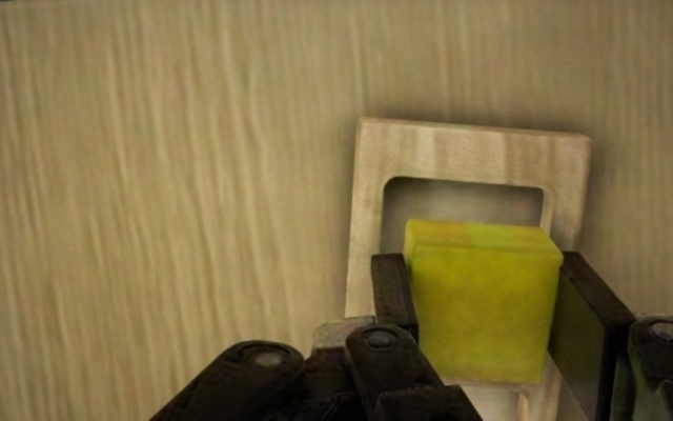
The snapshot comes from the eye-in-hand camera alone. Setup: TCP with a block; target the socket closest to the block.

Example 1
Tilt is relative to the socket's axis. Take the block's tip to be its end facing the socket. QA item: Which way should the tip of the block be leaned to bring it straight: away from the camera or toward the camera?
The tip should be leaned 9° away from the camera.
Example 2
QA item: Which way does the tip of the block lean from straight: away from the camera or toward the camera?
The tip leans 9° toward the camera.
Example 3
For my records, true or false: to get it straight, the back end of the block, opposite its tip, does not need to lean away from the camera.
True
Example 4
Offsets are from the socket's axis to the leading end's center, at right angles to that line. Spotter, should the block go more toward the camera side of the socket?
Yes
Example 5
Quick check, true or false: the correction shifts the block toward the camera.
True
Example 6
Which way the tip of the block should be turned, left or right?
It should be turned to the right.
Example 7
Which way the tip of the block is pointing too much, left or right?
It points too much to the left.
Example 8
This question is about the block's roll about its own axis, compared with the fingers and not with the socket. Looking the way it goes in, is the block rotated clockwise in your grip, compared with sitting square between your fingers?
Yes
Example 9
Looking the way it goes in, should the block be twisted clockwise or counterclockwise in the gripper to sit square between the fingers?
It should be twisted counterclockwise in the gripper.
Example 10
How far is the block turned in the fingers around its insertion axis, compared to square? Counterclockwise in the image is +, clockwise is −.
-5°
